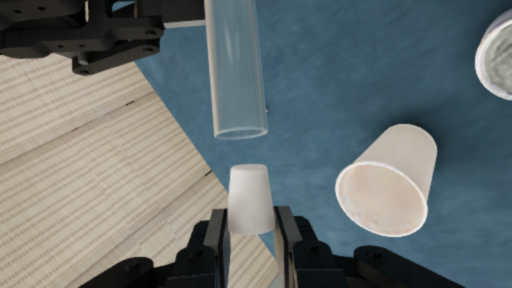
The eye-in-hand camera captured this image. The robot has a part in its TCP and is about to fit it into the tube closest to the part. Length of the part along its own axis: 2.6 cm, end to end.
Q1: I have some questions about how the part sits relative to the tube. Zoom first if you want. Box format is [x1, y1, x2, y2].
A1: [160, 100, 340, 280]
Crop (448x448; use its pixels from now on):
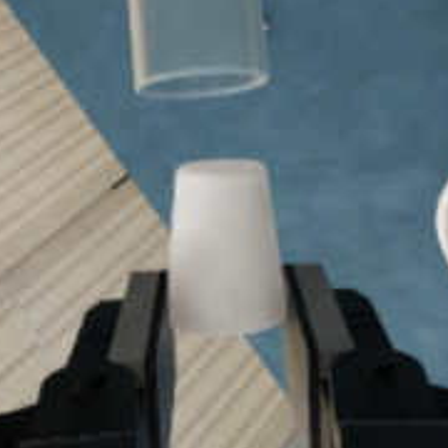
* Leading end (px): (221, 165)
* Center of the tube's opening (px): (202, 86)
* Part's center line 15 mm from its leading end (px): (224, 252)
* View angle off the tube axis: 79.9°
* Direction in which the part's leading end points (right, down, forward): [-0.03, -1.00, -0.08]
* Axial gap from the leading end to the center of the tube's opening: 11.4 mm
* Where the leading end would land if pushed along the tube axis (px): (215, 98)
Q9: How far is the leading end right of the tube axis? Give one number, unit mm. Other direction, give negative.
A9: 1.9
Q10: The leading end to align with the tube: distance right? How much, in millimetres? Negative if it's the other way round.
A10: -1.9
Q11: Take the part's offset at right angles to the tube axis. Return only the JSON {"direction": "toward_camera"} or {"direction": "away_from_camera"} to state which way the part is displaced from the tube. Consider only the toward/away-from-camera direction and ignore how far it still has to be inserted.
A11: {"direction": "away_from_camera"}
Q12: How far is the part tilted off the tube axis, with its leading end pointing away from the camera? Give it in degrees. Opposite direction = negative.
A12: -13.3
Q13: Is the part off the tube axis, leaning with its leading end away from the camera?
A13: No
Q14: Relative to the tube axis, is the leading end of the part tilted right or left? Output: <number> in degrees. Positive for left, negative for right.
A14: -3.0
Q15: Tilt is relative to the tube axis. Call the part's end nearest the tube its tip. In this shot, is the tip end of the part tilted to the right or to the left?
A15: It's tilted to the right.
